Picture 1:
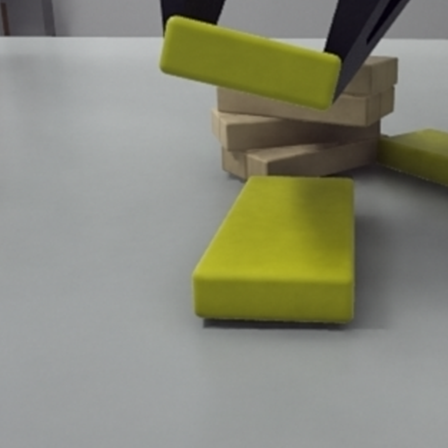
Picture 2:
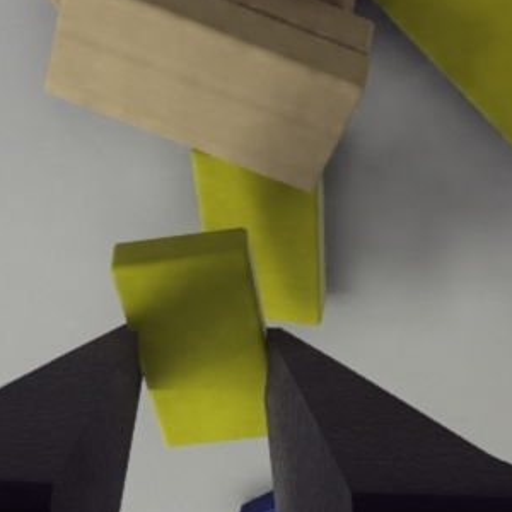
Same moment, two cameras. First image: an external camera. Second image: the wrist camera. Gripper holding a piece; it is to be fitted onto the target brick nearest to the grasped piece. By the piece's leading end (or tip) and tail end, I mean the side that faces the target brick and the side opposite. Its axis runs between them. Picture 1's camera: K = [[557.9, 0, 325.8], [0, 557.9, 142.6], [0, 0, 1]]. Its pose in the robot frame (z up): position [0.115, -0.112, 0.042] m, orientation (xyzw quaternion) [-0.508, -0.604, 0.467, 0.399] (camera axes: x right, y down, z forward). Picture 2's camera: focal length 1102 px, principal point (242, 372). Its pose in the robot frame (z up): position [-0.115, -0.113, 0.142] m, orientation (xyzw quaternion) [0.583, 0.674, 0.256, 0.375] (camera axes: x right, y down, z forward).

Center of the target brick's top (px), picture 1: (287, 214)
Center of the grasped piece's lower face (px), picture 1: (255, 85)
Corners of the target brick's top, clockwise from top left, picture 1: (248, 174), (356, 177), (350, 277), (182, 270)
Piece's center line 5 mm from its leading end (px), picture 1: (262, 54)
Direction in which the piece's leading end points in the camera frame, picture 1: [-0.24, 0.96, 0.13]
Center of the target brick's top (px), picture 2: (257, 246)
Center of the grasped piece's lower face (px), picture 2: (203, 331)
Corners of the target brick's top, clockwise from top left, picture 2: (188, 151), (318, 164), (317, 328), (207, 314)
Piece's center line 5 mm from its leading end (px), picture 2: (203, 351)
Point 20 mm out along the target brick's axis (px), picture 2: (234, 331)
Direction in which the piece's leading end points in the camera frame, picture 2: [-0.01, -0.71, 0.71]
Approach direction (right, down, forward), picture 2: [0.21, -0.78, 0.59]
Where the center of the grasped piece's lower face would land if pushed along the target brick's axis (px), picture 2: (230, 241)
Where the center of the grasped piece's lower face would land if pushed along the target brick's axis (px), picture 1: (258, 212)

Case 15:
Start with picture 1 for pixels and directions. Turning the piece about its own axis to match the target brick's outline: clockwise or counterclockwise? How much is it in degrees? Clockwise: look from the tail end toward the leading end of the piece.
Clockwise, 7°

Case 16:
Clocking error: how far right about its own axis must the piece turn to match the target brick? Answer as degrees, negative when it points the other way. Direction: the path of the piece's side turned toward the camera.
-7

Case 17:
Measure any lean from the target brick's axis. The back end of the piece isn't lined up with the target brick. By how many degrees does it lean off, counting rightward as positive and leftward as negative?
+14°

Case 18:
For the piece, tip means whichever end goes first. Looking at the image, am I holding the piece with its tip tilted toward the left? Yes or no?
Yes

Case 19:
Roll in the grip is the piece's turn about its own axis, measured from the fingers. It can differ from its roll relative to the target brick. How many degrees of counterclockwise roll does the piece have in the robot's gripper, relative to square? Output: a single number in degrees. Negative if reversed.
12

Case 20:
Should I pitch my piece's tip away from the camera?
Yes.

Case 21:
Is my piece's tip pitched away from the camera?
No.

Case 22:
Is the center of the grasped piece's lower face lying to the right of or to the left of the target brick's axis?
Left

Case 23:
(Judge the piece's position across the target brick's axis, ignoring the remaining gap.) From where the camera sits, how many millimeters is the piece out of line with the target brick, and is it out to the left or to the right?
4.8 mm, to the left

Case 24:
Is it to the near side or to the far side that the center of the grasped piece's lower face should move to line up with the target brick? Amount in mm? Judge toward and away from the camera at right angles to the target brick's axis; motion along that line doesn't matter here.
Near side, 1.4 mm

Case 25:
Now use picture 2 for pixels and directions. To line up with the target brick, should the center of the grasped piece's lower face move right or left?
Right

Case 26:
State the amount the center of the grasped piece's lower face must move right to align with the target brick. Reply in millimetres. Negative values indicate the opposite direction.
5.0
